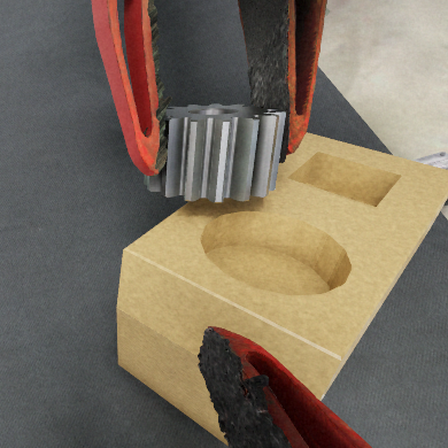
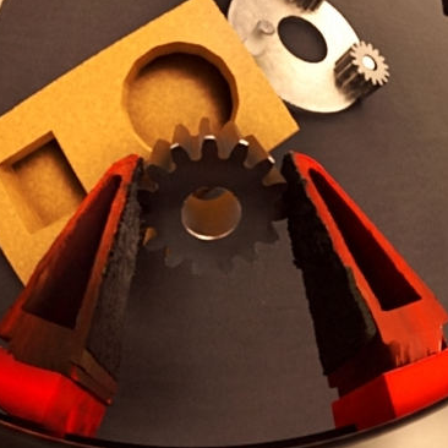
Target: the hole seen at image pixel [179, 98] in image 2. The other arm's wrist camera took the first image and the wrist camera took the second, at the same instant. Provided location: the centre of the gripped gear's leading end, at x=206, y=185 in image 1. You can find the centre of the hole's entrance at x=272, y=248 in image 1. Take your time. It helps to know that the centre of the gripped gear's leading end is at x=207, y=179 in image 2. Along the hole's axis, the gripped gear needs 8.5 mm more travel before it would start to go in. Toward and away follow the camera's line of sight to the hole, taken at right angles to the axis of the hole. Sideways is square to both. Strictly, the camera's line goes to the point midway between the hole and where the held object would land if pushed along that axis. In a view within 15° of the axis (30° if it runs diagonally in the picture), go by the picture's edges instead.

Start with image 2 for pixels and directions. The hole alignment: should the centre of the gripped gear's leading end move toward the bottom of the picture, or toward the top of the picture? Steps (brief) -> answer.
Leading end at x=207, y=179, hole at x=179, y=98
Gap along the axis ≈ 8.5 mm
Pushed straight in, it lands at x=205, y=176
Its miss has a component of 78.5 px toward the bottom of the picture
Scale that way ≈ 2.78 px/mm
Offset = 78.5 / 2.78 = 28.2 mm
So: Up

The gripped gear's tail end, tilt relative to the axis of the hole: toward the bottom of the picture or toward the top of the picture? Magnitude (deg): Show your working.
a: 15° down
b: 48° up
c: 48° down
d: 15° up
Leading end at x=207, y=179
20 mm back along its center line: x=210, y=205
If it were straight, that would be at x=212, y=187
The difference has a component of 18.4 px toward the bottom of the picture
At about 3.54 px/mm, that's 18.4 / 3.54 = 5.2 mm
Its tail end leans asin(5.2 / 20) = 15° that way, so its leading end points toward the top of the picture
So: a

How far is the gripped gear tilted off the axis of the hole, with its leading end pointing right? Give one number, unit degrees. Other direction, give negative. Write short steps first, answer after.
Leading end at x=207, y=179
20 mm back along its center line: x=210, y=205
If it were straight, that would be at x=212, y=187
The difference has a component of 2.2 px left
At about 3.66 px/mm, that's 2.2 / 3.66 = 0.6 mm
Its tail end leans asin(0.6 / 20) = 2° that way, so its leading end points right
So: 2
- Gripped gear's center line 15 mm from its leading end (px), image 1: x=210, y=141
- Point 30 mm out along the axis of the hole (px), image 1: x=302, y=162
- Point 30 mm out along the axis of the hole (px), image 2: x=179, y=84
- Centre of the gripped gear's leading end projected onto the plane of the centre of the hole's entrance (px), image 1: x=202, y=206

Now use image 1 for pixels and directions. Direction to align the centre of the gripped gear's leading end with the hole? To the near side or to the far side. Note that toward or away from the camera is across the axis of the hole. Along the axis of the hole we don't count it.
Near side
